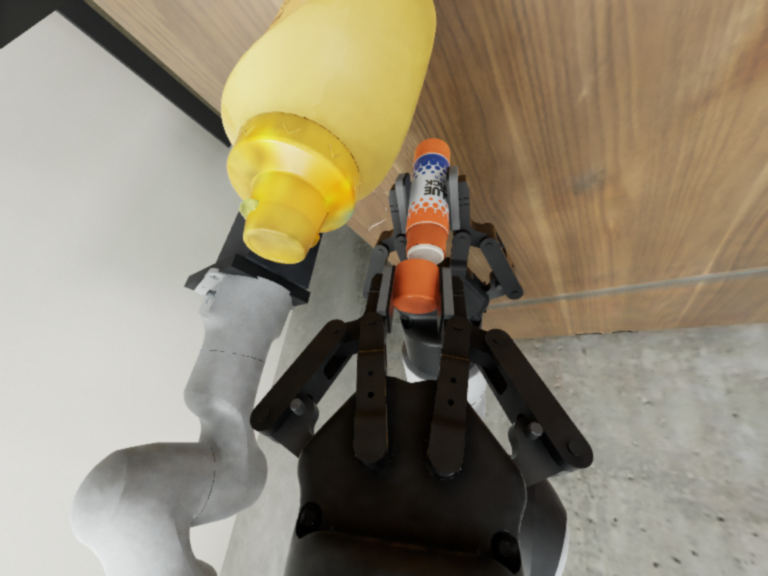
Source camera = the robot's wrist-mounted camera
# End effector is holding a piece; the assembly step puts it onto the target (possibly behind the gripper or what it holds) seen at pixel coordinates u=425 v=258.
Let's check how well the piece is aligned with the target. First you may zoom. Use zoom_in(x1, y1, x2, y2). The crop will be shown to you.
zoom_in(370, 240, 470, 340)
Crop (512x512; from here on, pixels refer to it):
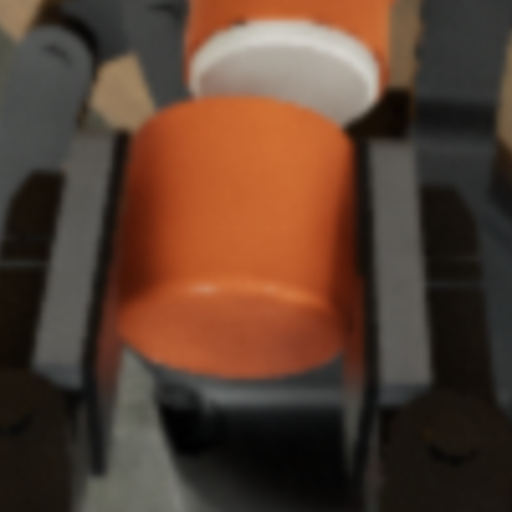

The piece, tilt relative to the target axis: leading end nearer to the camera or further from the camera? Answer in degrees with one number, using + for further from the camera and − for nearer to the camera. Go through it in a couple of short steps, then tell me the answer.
Leading end at (241, 154)
20 mm back along its center line: (233, 302)
If it were straight, that would be at (231, 302)
The difference has a component of 0.3 px further from the camera
At about 3.51 px/mm, that's 0.3 / 3.51 = 0.1 mm
Its tail end leans asin(0.1 / 20) = 0° that way
=> 0

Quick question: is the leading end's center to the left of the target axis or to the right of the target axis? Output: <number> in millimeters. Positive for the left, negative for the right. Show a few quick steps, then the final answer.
Leading end at (241, 154), target at (283, 93)
Gap along the axis ≈ 6.2 mm
Pushed straight on, it lands at (244, 111)
Its miss has a component of 38.1 px to the left
Scale that way ≈ 8.16 px/mm
Offset = 38.1 / 8.16 = 4.7 mm
=> 4.7

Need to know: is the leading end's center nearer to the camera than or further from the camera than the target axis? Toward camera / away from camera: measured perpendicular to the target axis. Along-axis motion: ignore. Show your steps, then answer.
Leading end at (241, 154), target at (283, 93)
Gap along the axis ≈ 6.2 mm
Pushed straight on, it lands at (244, 111)
Its miss has a component of 20.1 px further from the camera
Scale that way ≈ 4.36 px/mm
Offset = 20.1 / 4.36 = 4.6 mm
=> Further
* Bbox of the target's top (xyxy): [191, 39, 378, 141]
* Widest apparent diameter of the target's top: 187 px
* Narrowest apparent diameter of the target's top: 101 px
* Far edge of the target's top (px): (279, 141)
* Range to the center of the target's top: 17.4 cm
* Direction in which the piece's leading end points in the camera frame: [0.10, -0.89, 0.43]
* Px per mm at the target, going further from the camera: 4.5
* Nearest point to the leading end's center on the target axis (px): (281, 137)
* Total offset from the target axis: 6.6 mm
